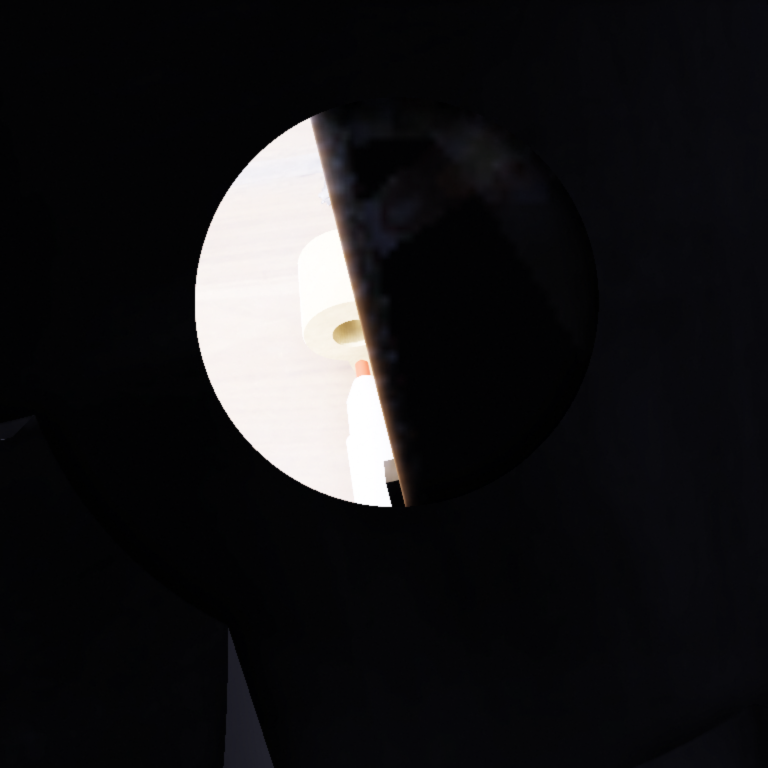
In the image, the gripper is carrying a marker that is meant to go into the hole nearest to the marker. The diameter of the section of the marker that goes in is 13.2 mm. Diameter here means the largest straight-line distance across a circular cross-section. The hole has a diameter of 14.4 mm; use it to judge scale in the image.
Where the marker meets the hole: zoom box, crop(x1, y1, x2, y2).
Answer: crop(190, 300, 450, 560)
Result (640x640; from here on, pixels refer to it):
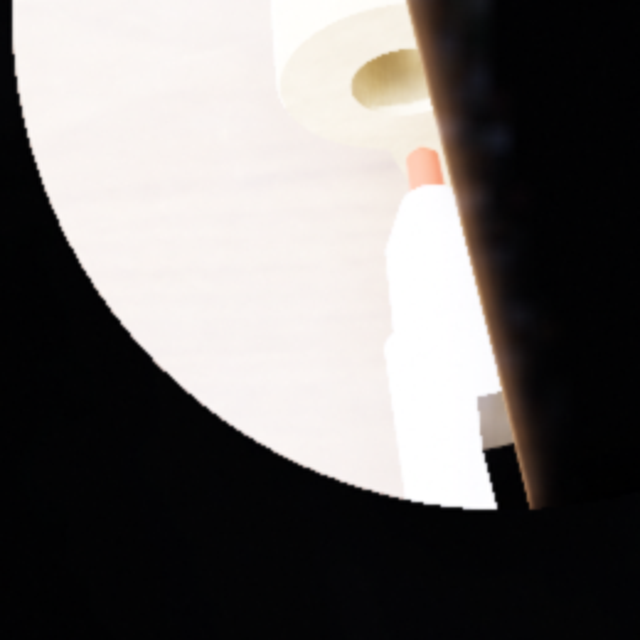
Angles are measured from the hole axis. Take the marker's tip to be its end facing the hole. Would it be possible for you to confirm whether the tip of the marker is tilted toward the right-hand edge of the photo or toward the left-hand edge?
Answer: It is tilted toward the left-hand edge.
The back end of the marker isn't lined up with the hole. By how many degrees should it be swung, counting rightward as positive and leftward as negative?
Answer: -2°
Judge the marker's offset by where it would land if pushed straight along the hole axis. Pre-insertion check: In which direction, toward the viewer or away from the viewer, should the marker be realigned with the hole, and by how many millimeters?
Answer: Toward the viewer, 9.6 mm
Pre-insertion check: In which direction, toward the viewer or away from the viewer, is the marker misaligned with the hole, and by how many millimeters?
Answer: Away from the viewer, 9.6 mm
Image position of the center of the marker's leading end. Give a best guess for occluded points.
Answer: [420, 144]
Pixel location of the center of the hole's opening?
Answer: [408, 83]
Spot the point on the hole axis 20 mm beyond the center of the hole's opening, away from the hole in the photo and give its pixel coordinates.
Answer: [428, 227]
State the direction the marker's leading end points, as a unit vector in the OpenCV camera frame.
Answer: [-0.17, -0.86, 0.47]
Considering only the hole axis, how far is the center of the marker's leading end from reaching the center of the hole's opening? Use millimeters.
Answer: 3.3 mm
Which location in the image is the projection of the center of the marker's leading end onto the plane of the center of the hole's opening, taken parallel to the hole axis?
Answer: [417, 123]
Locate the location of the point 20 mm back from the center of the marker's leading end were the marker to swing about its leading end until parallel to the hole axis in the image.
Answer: [439, 285]
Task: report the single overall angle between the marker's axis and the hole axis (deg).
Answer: 2°
